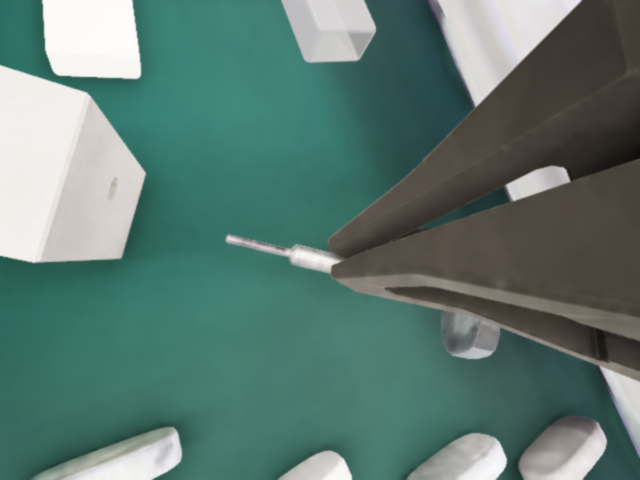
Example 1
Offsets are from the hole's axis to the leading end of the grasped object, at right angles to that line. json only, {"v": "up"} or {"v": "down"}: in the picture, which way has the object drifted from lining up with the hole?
{"v": "down"}
